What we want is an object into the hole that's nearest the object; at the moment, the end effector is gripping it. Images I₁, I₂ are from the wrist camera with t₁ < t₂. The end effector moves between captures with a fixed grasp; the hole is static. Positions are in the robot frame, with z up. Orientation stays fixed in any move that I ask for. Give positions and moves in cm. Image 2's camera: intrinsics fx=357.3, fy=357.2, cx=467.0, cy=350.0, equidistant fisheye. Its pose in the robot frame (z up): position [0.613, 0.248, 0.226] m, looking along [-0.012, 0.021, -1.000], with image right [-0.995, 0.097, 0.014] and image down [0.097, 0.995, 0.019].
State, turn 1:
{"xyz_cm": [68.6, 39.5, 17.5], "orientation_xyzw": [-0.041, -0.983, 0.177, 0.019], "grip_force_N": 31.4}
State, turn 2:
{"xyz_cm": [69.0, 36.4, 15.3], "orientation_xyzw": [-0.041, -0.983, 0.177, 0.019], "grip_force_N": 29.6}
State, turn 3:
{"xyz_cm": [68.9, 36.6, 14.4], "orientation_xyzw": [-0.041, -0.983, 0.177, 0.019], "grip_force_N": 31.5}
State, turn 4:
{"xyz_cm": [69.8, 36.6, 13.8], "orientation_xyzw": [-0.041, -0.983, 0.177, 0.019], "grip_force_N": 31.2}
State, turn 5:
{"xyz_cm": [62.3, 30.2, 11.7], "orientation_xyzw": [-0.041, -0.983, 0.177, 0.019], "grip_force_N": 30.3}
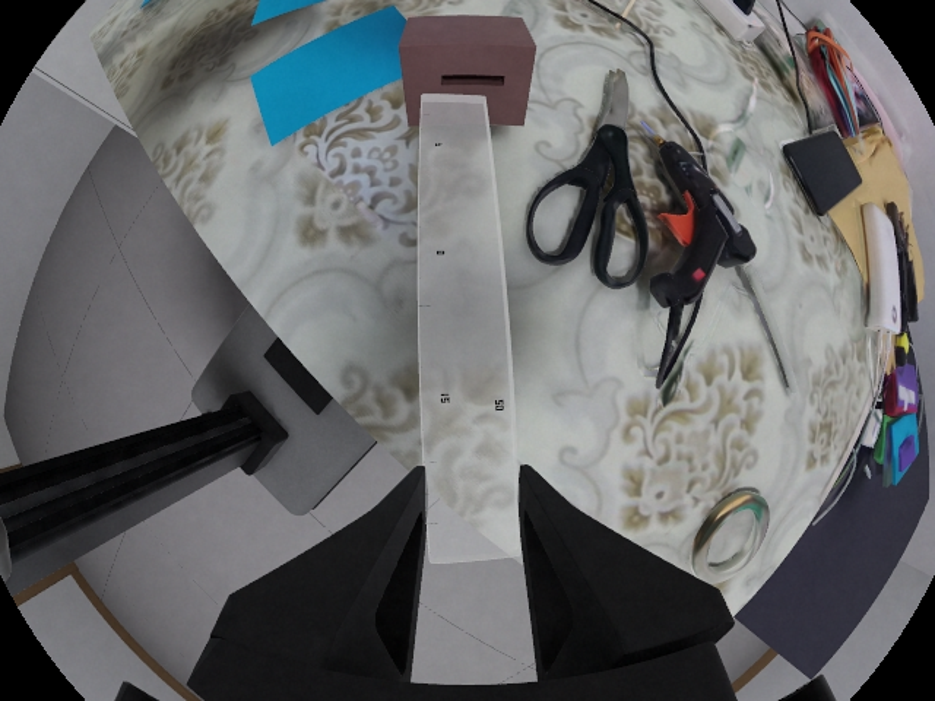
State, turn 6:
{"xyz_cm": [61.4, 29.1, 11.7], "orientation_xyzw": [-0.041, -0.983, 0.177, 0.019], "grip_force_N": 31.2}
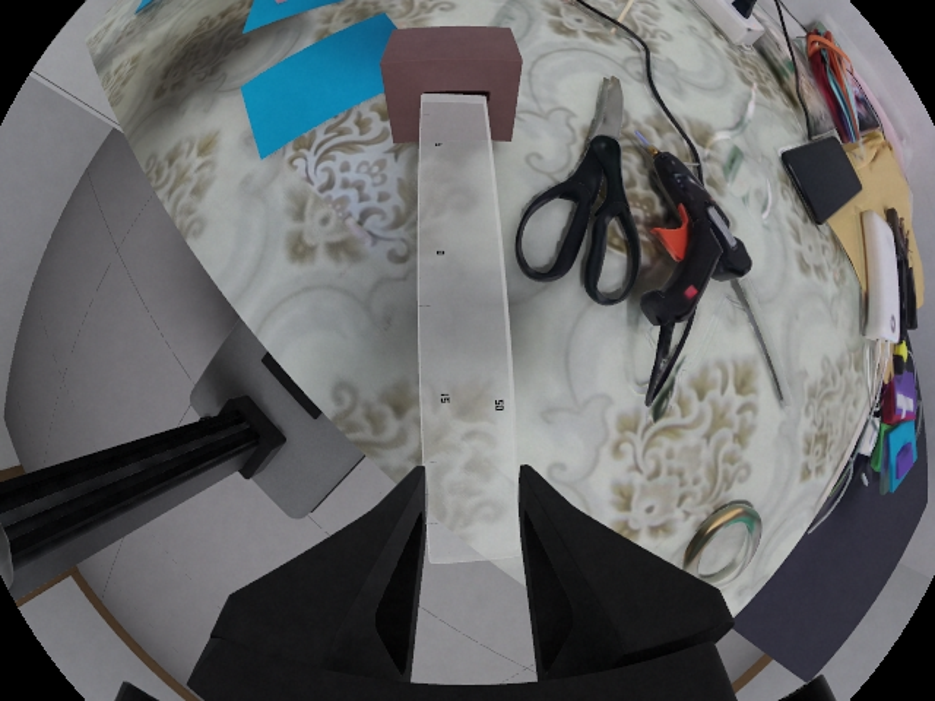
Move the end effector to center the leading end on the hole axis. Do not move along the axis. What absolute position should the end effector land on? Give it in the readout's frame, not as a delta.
[61.2, 29.1, 11.7]
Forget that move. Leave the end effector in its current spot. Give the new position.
[61.4, 29.1, 11.7]
